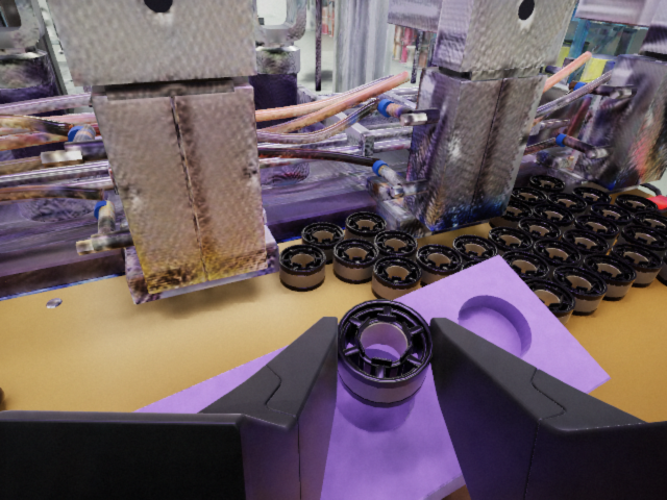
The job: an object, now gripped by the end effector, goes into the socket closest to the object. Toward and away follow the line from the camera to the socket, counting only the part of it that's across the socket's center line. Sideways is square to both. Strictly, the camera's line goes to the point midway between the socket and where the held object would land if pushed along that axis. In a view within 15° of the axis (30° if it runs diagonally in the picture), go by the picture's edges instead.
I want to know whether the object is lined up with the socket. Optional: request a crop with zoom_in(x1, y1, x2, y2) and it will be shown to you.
zoom_in(290, 290, 500, 500)
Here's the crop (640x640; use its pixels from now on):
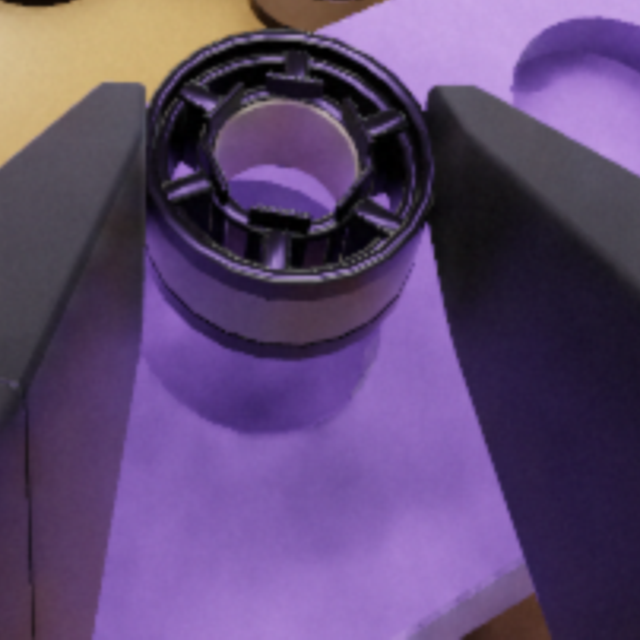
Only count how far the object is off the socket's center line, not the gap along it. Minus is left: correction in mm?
1 mm
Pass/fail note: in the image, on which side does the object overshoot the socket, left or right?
Left
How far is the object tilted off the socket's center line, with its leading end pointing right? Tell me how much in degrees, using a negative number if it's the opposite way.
8.0
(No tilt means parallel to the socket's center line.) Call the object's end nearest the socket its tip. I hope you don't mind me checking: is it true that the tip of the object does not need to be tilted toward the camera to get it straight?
Yes
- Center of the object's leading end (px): [276, 226]
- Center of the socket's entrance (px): [256, 299]
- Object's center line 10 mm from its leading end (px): [284, 169]
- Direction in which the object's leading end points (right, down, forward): [0.01, 0.71, 0.71]
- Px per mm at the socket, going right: 9.7
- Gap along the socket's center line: 18 mm
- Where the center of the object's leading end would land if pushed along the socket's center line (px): [246, 293]
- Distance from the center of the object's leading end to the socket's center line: 1 mm
